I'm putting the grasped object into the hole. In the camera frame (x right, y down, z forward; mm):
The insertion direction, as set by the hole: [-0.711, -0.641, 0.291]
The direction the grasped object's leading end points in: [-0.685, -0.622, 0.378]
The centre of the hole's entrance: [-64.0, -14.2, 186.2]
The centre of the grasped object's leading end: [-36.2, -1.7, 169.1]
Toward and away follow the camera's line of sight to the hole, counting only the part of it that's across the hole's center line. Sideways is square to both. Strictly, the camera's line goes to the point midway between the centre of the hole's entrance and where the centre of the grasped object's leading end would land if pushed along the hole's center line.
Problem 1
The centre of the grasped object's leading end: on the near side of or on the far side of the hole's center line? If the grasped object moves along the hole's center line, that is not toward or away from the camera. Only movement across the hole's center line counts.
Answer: near side
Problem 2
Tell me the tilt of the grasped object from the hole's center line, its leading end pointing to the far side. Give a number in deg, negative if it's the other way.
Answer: +5
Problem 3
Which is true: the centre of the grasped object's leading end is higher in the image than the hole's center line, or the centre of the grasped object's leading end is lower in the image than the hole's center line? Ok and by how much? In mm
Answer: higher, 8 mm
